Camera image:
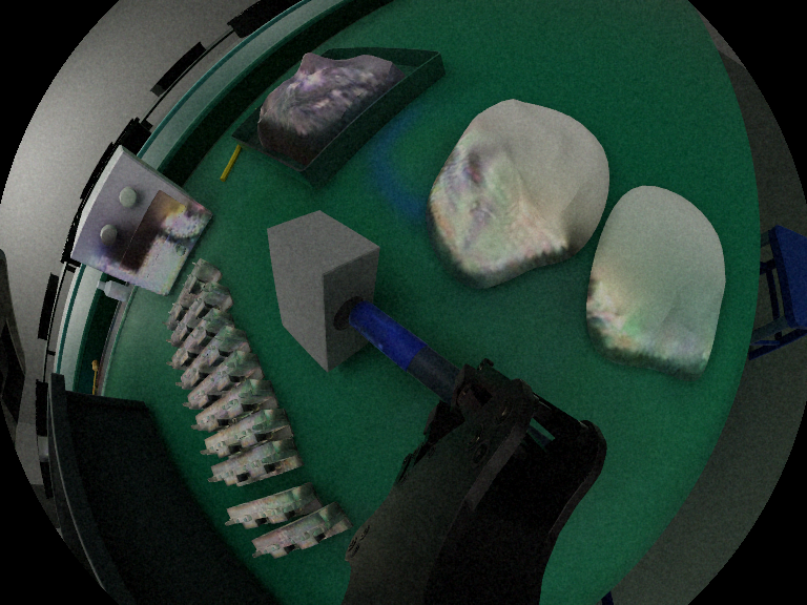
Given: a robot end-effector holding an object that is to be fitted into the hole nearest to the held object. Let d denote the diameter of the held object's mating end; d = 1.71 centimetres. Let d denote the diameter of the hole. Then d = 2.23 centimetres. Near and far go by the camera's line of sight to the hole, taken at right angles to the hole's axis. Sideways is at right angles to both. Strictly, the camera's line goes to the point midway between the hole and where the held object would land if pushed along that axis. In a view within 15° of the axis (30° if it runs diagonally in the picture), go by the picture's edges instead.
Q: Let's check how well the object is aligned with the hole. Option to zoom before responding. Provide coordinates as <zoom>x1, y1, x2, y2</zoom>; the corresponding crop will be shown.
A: <zoom>310, 270, 450, 410</zoom>
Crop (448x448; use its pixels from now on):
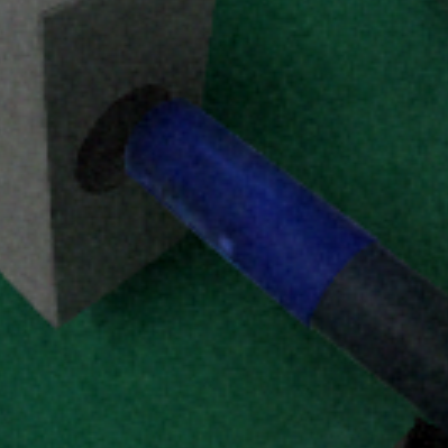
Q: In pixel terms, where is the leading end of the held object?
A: (155, 135)
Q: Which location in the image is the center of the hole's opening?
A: (125, 140)
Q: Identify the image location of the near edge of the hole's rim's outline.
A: (97, 118)
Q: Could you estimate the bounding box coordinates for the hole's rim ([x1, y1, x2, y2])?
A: [75, 84, 173, 193]
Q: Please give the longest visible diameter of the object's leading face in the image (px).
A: 96 px
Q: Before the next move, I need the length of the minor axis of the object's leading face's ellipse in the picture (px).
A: 47 px
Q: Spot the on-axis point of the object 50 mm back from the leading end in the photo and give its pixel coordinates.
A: (384, 314)
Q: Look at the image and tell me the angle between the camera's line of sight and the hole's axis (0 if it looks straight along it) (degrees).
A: 60 degrees
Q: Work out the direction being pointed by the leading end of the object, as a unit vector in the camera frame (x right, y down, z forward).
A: [-0.75, -0.53, 0.40]
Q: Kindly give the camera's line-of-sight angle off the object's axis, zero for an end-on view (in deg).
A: 60 degrees
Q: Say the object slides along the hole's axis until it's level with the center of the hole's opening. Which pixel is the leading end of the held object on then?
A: (144, 125)
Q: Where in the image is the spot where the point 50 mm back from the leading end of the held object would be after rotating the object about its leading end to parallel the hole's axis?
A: (383, 315)
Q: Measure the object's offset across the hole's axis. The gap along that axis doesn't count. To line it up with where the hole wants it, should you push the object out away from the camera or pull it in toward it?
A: Pull in
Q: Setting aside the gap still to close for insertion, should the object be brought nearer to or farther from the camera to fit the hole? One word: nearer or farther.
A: nearer
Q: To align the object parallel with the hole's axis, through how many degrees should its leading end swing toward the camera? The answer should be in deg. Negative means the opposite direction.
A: 0
